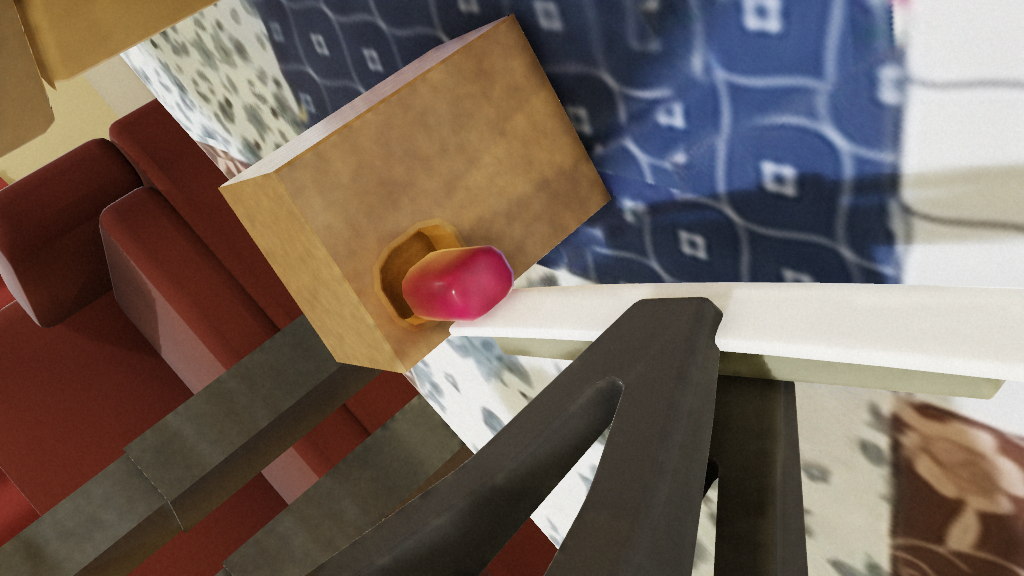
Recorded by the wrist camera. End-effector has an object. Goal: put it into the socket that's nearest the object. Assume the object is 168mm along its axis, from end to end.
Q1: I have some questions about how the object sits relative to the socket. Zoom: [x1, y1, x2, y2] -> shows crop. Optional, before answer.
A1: [300, 70, 630, 400]
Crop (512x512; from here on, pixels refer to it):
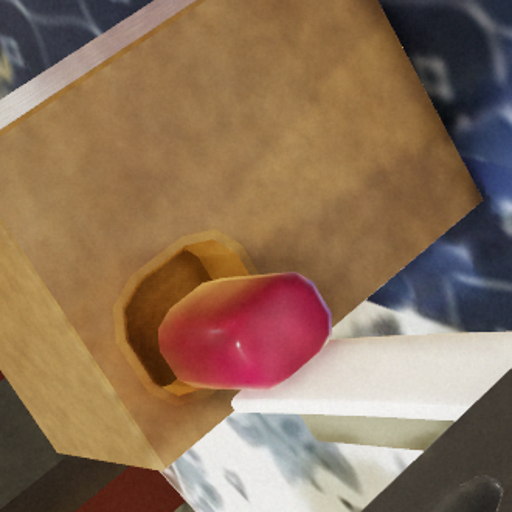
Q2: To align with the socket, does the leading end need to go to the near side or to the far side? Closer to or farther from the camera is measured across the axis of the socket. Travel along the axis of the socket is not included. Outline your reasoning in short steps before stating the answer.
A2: Leading end at (203, 332), socket at (195, 316)
Gap along the axis ≈ 0.5 mm
Pushed straight in, it lands at (201, 332)
Its miss has a component of 5.5 px to the far side
Scale that way ≈ 6.93 px/mm
Offset = 5.5 / 6.93 = 0.8 mm
Answer: near side
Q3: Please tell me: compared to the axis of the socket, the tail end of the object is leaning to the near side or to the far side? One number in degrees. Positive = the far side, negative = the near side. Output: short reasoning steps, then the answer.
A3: Leading end at (203, 332)
50 mm back along its center line: (450, 332)
If it were straight, that would be at (445, 332)
The difference has a component of 4.4 px to the far side
At about 7.98 px/mm, that's 4.4 / 7.98 = 0.6 mm
Its tail end leans asin(0.6 / 50) = 1° that way, so its leading end points to the near side
Answer: 1
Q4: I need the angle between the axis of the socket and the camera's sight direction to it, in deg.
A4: 28
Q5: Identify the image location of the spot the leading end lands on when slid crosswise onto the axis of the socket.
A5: (197, 316)
